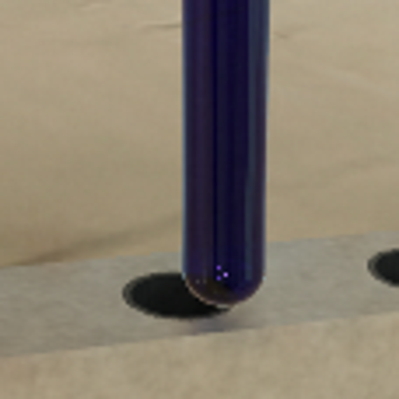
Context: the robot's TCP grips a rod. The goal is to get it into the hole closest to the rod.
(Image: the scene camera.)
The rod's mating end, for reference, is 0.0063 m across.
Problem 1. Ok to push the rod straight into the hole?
Not yet. Move the rod 3 mm left and 3 mm to the far side. Then slide it straight in.
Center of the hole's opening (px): (179, 295)
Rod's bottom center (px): (223, 302)
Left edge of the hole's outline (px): (130, 292)
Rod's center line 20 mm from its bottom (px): (225, 50)
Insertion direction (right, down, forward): [-0.12, 0.84, 0.54]
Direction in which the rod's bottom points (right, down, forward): [-0.10, 0.83, 0.55]
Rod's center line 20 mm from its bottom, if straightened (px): (231, 49)
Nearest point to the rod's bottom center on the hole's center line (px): (179, 284)
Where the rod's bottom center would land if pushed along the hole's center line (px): (222, 313)
